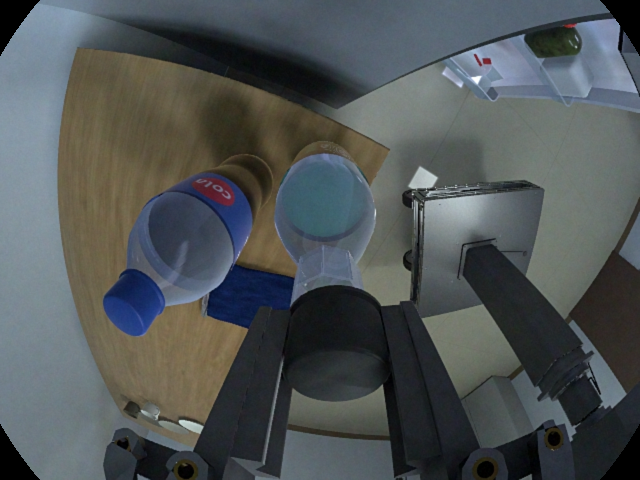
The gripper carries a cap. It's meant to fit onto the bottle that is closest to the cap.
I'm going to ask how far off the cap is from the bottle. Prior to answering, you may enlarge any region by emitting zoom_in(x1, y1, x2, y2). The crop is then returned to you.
zoom_in(270, 240, 430, 400)
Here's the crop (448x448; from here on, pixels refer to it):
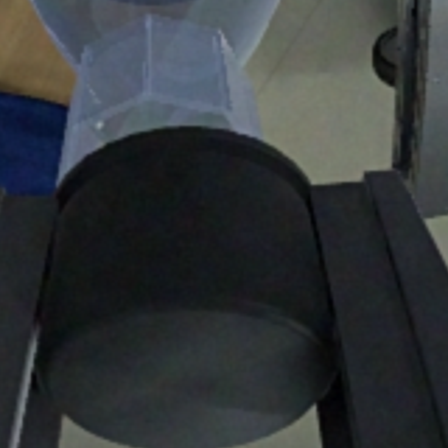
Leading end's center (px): (183, 234)
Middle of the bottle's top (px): (160, 178)
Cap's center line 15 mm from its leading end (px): (186, 319)
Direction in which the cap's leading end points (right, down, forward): [0.02, -0.45, 0.89]
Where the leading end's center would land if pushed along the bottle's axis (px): (181, 186)
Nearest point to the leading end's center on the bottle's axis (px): (162, 226)

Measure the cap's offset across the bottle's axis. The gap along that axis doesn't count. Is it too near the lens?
No

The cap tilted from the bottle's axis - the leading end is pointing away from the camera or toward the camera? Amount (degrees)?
0.5 degrees away

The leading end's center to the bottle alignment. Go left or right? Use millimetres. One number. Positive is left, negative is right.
3.0

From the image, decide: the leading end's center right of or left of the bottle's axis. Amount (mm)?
3.0 mm right
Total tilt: 1.2 degrees
